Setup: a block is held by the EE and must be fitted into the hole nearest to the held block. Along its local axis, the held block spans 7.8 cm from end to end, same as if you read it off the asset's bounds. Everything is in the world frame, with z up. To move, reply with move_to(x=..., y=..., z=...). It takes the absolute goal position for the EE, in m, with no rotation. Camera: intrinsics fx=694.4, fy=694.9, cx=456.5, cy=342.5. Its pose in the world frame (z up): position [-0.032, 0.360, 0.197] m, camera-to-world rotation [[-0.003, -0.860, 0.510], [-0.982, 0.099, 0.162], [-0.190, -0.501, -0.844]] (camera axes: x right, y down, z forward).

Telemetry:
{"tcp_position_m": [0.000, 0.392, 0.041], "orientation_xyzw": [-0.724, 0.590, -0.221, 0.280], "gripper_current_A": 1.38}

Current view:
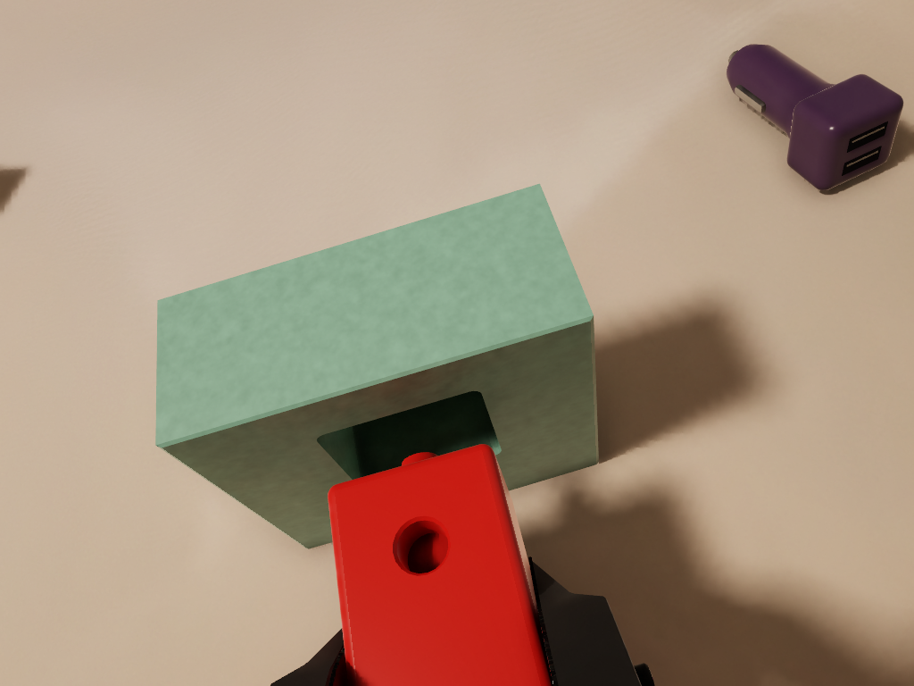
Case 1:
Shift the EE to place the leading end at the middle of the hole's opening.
move_to(x=0.004, y=0.393, z=0.039)
